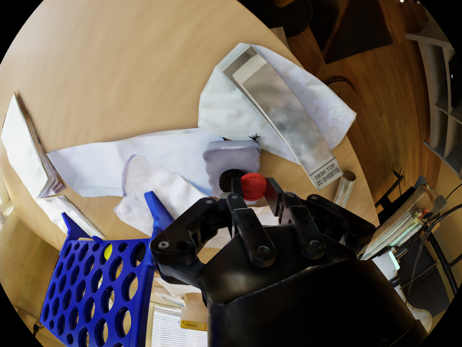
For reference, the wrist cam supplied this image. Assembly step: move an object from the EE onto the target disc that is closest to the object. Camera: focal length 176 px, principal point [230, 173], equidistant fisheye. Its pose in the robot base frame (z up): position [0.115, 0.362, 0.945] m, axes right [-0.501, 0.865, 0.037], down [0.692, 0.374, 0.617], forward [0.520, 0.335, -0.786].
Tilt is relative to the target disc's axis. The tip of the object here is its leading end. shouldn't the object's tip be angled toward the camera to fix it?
yes

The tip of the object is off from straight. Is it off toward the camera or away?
away

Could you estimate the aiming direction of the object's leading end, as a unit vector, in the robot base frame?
[0.08, 0.02, -1.00]

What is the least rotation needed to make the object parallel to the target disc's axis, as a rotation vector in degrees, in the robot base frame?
[-1, 5, 0]

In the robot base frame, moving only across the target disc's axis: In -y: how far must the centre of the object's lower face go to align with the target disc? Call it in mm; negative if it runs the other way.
13.5

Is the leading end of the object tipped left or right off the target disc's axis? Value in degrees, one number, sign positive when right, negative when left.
-2

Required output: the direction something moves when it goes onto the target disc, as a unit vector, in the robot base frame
[0.00, 0.00, -1.00]

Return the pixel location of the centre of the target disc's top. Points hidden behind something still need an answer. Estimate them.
[234, 184]

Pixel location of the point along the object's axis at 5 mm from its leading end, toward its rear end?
[253, 188]

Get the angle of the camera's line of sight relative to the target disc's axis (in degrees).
42

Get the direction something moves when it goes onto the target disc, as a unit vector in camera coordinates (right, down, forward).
[-0.04, -0.62, 0.79]

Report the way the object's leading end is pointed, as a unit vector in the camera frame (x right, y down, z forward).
[-0.06, -0.55, 0.83]

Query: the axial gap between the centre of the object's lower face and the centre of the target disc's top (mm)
5.2

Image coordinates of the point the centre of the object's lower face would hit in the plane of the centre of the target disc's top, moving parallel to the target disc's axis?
[251, 182]

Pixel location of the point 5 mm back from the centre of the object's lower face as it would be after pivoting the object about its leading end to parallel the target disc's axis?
[253, 188]

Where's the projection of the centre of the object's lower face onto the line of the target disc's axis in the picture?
[234, 188]
